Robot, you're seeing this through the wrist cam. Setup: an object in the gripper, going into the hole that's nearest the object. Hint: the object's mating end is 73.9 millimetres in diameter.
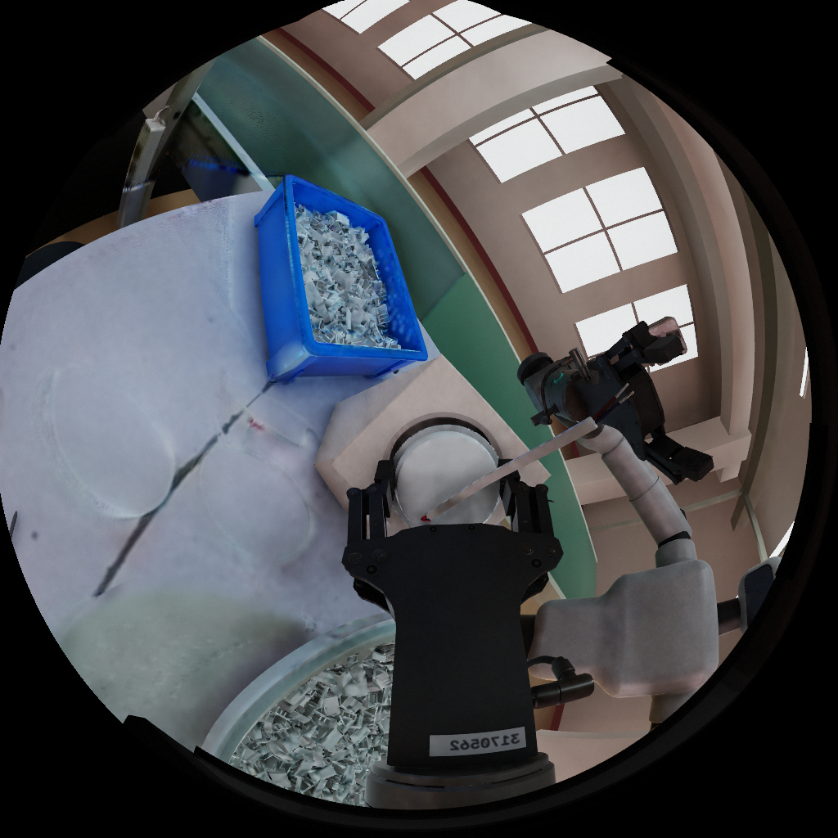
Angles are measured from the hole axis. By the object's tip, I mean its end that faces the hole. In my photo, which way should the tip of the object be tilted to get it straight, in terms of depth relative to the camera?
Toward the camera
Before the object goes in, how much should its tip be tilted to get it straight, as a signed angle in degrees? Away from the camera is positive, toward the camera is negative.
-10°
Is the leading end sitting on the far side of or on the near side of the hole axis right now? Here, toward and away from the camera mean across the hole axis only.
far side
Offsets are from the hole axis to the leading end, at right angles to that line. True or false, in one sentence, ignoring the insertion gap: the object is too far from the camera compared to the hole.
True, it is too far from the camera.
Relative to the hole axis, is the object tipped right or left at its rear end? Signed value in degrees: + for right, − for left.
3
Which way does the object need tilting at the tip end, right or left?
Right
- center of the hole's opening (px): (443, 474)
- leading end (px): (446, 482)
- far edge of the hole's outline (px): (448, 525)
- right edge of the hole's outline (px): (499, 466)
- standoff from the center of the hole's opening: 9 mm
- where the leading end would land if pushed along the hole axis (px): (445, 478)
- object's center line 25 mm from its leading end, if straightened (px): (448, 497)
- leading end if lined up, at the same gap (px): (443, 478)
